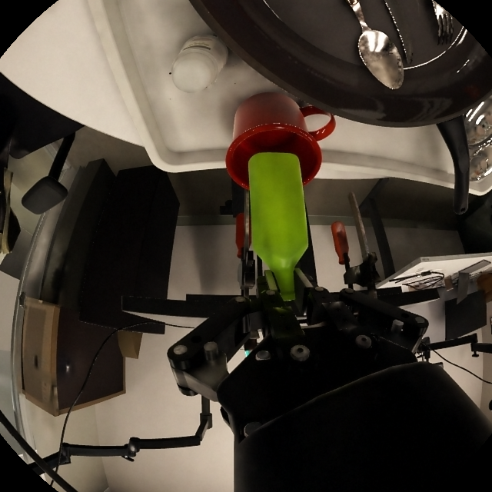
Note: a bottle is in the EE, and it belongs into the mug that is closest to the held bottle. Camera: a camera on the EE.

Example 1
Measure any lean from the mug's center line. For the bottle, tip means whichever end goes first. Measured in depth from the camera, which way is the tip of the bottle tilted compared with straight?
Toward the camera
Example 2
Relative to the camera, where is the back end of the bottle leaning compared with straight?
Away from the camera
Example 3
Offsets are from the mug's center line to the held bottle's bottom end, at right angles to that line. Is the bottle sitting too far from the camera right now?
No
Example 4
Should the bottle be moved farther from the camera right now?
Yes
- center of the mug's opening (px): (274, 165)
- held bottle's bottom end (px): (273, 161)
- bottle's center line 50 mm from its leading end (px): (278, 214)
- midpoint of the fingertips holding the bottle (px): (280, 280)
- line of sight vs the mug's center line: 44°
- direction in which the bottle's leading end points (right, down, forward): [-0.04, -0.99, 0.14]
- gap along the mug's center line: 5 mm
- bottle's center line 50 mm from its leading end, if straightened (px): (278, 207)
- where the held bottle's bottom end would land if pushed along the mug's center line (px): (273, 157)
